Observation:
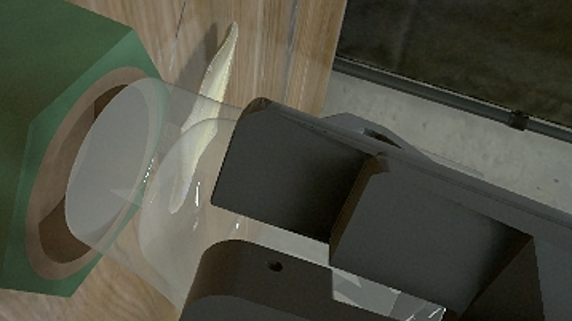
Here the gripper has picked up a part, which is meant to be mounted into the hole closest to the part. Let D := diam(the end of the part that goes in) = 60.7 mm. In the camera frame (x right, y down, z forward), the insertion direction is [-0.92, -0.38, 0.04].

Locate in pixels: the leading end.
[118, 158]
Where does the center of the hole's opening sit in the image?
[100, 175]
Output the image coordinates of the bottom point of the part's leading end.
[78, 237]
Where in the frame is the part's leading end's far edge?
[147, 171]
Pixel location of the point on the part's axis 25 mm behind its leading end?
[186, 191]
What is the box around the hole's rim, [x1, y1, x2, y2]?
[38, 84, 148, 262]
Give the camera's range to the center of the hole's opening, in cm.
20.1 cm
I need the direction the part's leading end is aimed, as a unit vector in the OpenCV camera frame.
[-0.90, -0.43, 0.05]
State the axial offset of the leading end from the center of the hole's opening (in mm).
3.2
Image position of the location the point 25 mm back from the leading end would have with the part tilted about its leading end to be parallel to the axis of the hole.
[188, 187]
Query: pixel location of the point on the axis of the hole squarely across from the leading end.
[109, 179]
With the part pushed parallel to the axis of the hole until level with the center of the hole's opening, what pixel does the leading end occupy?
[109, 154]
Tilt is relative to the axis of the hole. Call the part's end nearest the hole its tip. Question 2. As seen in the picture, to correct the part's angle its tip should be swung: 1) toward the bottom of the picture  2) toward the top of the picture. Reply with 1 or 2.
1
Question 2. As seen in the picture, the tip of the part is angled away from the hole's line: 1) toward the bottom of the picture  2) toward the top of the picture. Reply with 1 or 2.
2
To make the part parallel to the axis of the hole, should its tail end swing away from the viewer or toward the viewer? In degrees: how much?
0 degrees
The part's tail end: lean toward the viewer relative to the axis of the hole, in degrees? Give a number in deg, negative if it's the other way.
0
